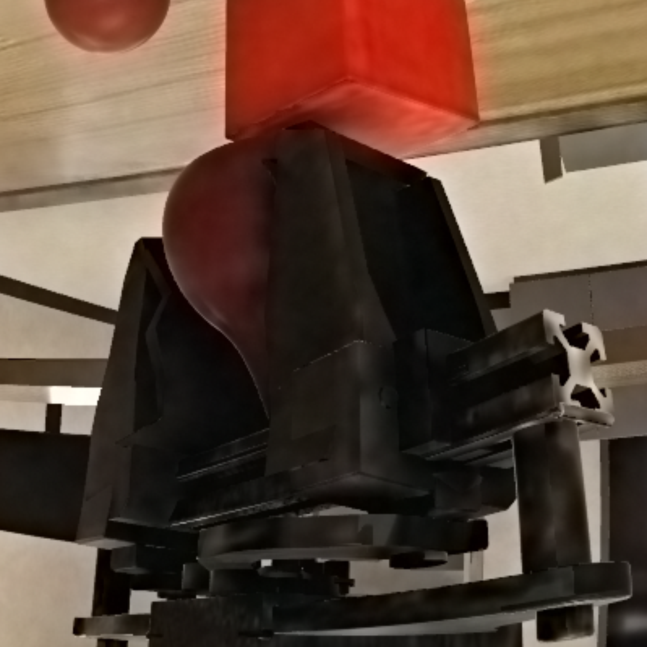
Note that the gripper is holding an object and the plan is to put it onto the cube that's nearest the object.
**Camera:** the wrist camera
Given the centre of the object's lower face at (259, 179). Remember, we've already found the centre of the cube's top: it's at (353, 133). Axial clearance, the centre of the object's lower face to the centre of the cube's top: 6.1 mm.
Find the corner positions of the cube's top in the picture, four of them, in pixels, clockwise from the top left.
(222, 139), (345, 76), (486, 126), (359, 175)

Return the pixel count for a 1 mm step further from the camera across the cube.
2.3

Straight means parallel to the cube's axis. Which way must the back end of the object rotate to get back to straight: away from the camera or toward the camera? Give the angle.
Away from the camera, 9.1°

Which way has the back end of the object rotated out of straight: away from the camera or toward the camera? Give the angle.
Toward the camera, 9.1°

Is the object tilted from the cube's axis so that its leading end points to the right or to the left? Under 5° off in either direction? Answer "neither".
left

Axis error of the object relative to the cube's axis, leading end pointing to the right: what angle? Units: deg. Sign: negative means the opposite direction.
-9.9

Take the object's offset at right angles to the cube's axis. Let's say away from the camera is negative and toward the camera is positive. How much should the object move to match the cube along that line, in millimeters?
+4.3 mm

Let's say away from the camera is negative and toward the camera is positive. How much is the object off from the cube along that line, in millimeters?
-4.3 mm
